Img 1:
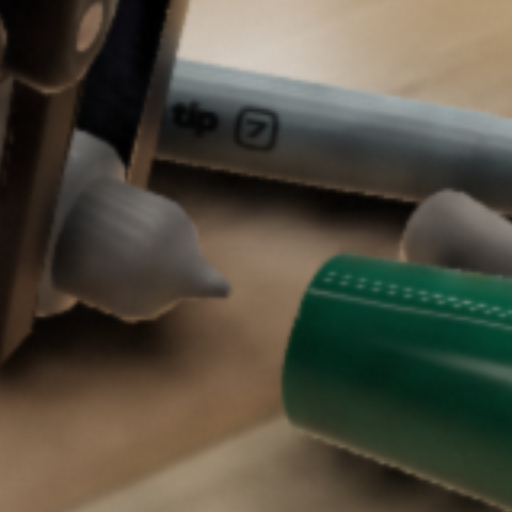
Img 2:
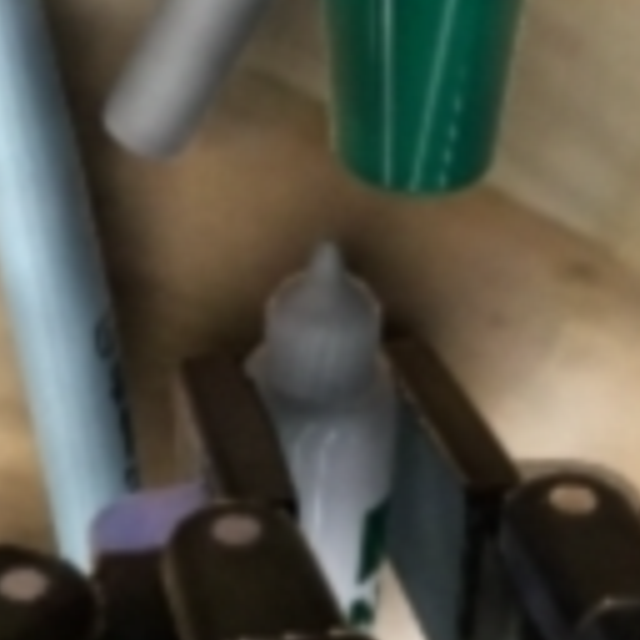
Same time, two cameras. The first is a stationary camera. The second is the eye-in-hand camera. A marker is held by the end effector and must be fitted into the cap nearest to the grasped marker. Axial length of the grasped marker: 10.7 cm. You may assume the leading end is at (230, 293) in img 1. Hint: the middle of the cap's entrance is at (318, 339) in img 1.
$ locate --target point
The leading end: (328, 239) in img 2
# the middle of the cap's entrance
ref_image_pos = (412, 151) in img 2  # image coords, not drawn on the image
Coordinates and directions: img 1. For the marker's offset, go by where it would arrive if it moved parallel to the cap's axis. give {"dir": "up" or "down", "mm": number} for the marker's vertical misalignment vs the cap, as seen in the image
{"dir": "up", "mm": 1.8}

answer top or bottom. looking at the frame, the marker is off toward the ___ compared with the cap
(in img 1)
top

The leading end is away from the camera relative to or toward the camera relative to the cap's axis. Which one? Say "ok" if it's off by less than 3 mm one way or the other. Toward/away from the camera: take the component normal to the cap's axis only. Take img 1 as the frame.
Away

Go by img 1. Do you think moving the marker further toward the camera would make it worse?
No

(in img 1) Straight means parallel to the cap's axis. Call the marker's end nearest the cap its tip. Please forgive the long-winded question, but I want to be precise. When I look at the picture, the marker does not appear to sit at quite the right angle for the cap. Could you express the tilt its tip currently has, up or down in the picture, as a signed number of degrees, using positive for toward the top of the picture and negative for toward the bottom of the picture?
-7°

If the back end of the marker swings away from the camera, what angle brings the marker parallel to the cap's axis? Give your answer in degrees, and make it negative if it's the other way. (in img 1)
4

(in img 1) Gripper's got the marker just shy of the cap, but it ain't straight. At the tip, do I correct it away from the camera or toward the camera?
Toward

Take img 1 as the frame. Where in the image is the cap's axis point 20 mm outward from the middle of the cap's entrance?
(113, 279)

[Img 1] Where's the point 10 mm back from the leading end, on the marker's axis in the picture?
(135, 252)

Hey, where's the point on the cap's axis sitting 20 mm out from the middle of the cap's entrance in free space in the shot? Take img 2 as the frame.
(396, 323)

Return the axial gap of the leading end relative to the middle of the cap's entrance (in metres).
0.0118

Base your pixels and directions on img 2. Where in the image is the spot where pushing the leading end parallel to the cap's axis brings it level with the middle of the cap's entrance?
(334, 136)

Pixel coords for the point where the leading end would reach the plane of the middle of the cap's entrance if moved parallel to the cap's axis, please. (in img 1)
(349, 327)
